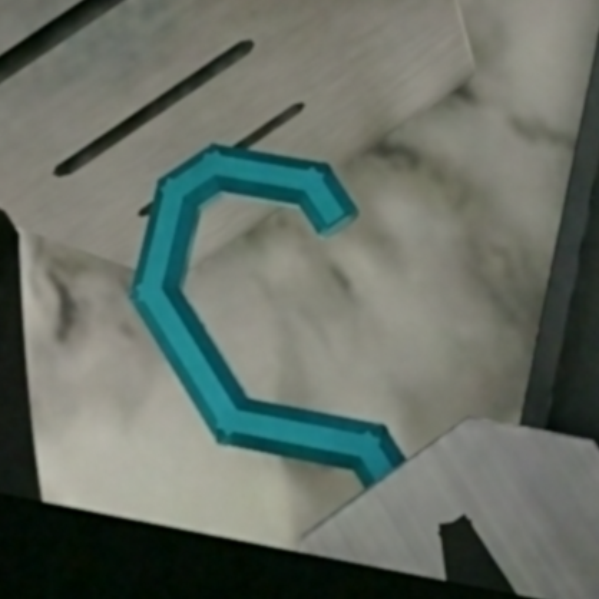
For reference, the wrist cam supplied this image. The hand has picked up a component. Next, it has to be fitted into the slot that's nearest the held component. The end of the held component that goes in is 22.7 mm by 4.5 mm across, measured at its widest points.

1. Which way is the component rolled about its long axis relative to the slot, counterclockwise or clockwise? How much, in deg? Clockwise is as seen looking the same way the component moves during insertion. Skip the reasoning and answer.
clockwise, 2°

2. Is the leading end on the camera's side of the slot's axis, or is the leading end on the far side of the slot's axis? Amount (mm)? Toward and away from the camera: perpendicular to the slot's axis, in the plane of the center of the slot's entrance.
camera's side, 1.6 mm

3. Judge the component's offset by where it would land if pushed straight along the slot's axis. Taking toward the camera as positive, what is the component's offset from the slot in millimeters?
1.6 mm

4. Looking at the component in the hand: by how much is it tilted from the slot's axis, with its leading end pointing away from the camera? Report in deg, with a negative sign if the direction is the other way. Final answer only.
3

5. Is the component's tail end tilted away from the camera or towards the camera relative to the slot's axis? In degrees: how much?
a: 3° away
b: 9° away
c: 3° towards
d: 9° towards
c

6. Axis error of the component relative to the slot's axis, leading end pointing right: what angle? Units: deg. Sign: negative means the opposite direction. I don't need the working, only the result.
0
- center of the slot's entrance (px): (154, 108)
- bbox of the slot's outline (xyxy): [47, 35, 258, 179]
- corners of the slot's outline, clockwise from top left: (47, 171), (248, 35), (258, 47), (63, 179)
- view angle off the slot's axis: 73°

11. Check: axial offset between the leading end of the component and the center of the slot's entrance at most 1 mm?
no
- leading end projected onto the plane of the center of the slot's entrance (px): (149, 105)
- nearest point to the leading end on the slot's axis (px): (191, 164)
